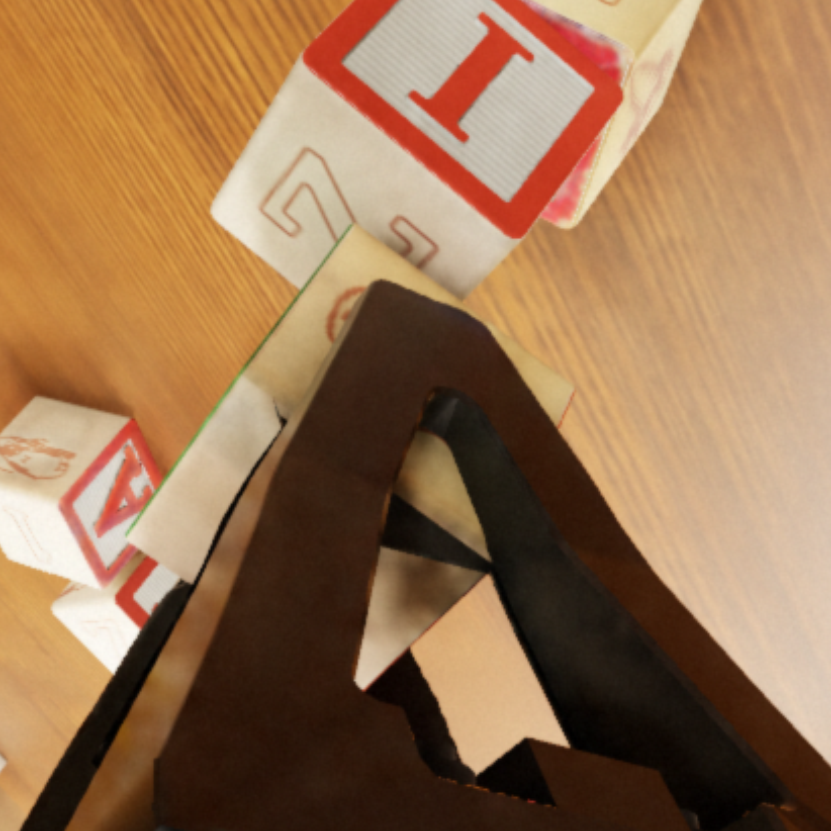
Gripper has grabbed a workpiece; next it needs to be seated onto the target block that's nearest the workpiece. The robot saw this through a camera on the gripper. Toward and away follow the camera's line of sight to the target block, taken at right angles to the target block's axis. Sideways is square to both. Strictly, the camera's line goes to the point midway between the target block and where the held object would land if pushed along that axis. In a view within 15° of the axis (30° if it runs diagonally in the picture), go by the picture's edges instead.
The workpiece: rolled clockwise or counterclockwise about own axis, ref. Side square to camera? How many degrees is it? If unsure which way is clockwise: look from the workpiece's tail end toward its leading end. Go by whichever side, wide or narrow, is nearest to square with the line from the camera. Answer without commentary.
clockwise, 7°
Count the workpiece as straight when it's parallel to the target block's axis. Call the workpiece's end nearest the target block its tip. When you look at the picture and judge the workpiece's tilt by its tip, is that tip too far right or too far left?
The tip is too far left.
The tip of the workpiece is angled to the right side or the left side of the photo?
It is angled to the left side.
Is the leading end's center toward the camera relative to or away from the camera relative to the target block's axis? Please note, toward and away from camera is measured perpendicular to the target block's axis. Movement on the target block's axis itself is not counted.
away
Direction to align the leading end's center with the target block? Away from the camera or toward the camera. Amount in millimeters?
toward, 8.3 mm
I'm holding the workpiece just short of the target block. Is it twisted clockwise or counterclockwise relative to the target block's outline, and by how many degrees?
Counterclockwise, 2 degrees.
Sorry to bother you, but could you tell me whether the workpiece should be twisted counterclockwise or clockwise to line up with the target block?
Clockwise
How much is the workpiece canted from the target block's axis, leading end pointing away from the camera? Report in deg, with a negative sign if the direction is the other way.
14
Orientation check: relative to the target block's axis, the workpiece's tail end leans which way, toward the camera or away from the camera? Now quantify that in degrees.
toward, 14°
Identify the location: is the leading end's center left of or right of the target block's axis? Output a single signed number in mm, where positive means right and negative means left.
15.1
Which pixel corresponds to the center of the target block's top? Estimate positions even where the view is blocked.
[350, 228]
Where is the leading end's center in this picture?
[401, 381]
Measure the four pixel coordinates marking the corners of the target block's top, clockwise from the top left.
[296, 57], [519, 243], [395, 372], [203, 214]
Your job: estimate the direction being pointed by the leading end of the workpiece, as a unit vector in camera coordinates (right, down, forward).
[0.33, -0.59, 0.74]
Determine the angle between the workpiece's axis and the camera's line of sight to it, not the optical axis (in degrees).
40°
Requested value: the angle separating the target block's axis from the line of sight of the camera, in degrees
50°
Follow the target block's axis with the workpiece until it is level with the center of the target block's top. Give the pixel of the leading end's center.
[426, 347]
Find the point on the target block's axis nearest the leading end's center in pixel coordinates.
[322, 261]
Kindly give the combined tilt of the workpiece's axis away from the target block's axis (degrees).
14°
